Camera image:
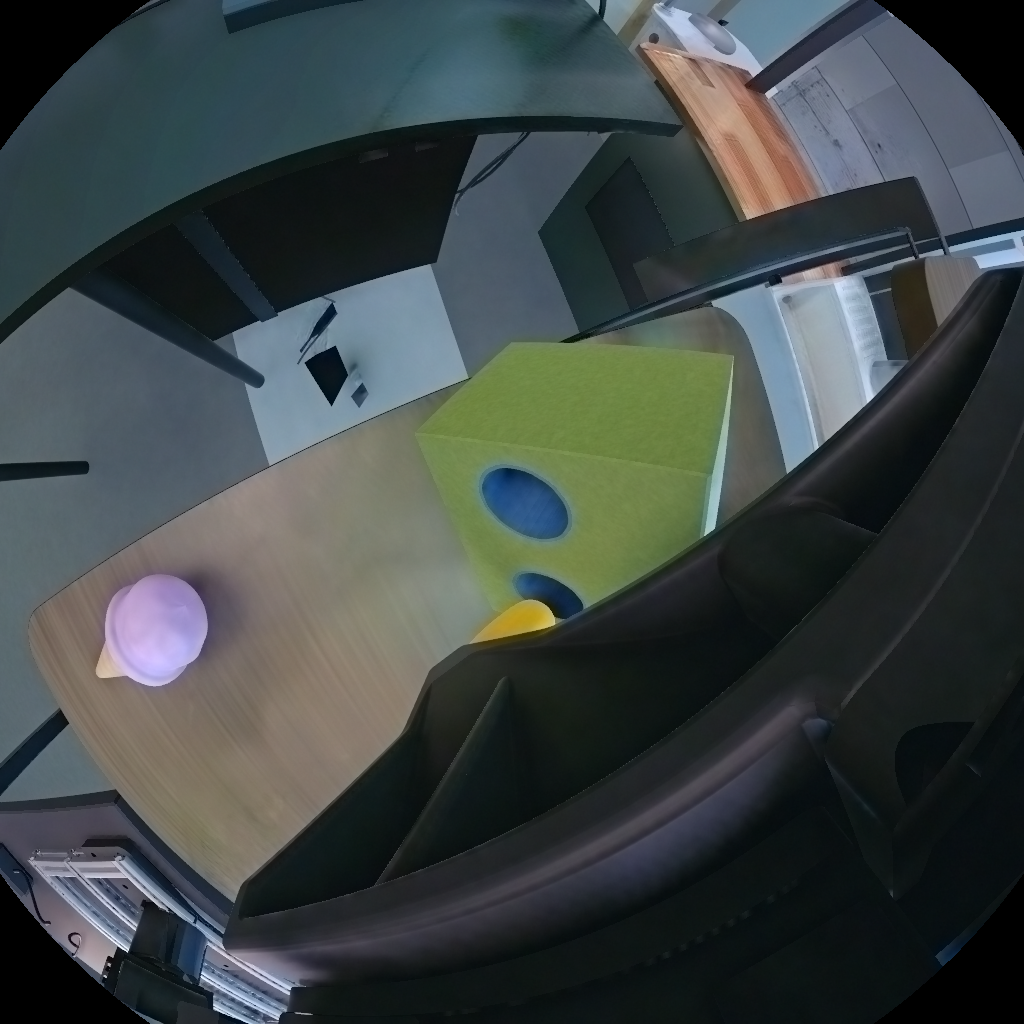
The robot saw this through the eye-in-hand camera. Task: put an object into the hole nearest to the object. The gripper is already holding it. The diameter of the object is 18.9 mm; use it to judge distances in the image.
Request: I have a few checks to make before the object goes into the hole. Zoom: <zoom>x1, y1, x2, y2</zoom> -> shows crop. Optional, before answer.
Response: <zoom>450, 520, 600, 670</zoom>
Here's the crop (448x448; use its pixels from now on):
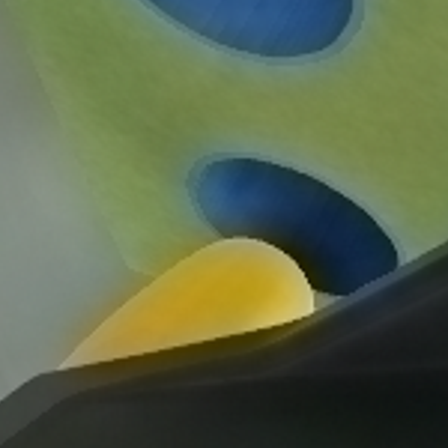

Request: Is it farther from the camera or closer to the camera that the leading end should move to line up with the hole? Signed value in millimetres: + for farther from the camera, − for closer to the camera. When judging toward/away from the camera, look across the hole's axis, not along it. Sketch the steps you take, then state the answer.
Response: Leading end at (278, 259), hole at (295, 231)
Gap along the axis ≈ 1.5 mm
Pushed straight in, it lands at (285, 246)
Its miss has a component of 18.0 px farther from the camera
Scale that way ≈ 5.08 px/mm
Offset = 18.0 / 5.08 = 3.5 mm
So: -3.5

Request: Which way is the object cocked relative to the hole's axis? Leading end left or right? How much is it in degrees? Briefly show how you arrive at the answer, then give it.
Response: Leading end at (278, 259)
10 mm back along its center line: (216, 343)
If it were straight, that would be at (228, 350)
The difference has a component of 14.0 px left
At about 11.59 px/mm, that's 14.0 / 11.59 = 1.2 mm
Its tail end leans asin(1.2 / 10) = 7° that way, so its leading end points right
So: right, 7 degrees
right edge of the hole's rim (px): (395, 283)
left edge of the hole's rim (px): (196, 178)
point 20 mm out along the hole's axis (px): (190, 422)
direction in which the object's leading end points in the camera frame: [0.56, -0.63, 0.54]
